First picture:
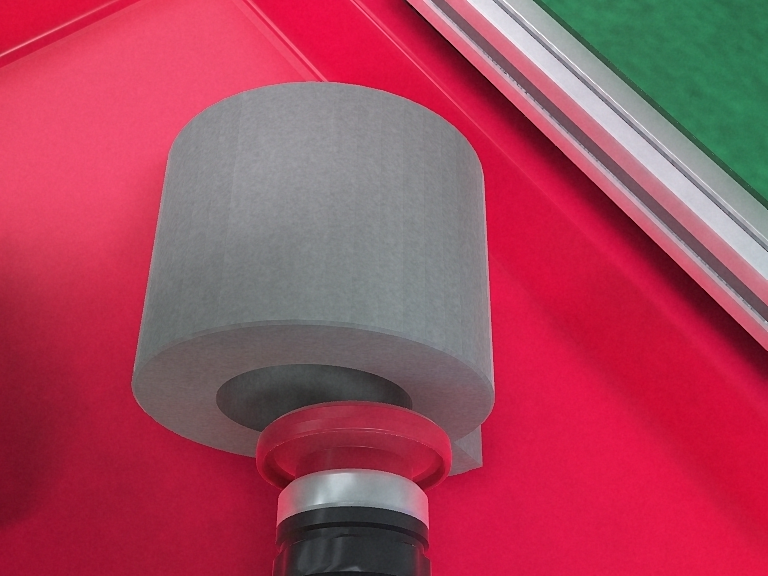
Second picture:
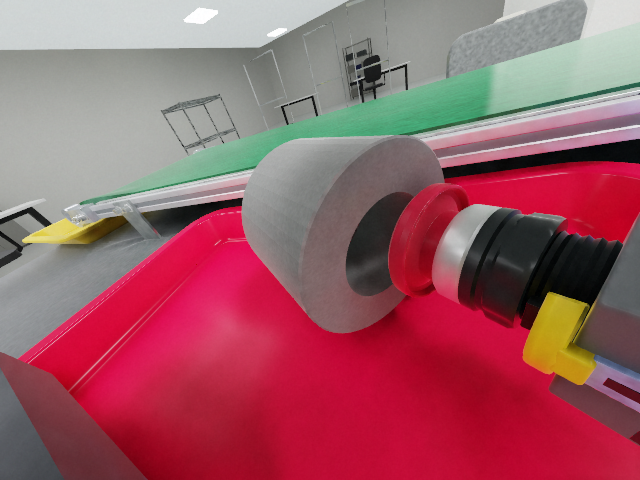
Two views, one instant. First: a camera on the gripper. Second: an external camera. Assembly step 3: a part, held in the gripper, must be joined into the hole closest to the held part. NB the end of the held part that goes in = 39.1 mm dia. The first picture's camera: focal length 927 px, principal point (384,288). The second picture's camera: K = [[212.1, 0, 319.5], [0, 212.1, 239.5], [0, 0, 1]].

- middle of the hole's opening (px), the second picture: (387,247)
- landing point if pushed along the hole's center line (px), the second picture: (402,232)
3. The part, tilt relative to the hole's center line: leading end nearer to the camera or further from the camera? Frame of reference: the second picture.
further
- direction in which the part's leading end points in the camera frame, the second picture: [-0.56, -0.29, 0.78]
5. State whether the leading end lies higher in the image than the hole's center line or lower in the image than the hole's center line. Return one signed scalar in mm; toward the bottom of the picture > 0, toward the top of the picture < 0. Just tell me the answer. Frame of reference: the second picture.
-7.2
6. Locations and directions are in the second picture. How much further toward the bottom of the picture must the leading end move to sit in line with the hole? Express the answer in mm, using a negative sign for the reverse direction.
+7.2
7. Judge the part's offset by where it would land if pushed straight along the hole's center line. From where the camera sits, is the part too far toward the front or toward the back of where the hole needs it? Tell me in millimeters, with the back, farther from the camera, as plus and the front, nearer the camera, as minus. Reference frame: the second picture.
+4.8 mm
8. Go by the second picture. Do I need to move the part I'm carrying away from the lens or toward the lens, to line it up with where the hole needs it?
I need to move it toward the lens.
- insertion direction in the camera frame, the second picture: [-0.56, -0.34, 0.75]
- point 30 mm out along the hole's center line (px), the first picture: (306,550)
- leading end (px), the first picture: (354,432)
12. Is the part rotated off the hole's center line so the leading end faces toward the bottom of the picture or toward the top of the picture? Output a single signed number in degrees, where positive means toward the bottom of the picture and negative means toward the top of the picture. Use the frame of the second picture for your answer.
+2.9
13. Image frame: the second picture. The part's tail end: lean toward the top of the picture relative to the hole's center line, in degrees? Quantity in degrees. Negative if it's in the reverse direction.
+2.9
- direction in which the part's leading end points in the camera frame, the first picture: [0.00, -0.84, 0.55]
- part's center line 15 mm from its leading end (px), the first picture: (353,503)
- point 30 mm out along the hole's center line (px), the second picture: (479,289)
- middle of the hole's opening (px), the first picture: (314,405)
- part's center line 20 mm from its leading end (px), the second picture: (482,258)
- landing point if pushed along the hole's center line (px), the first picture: (355,403)
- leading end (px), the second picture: (417,238)
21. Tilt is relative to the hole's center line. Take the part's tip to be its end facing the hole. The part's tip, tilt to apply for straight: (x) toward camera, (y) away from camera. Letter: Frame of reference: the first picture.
x
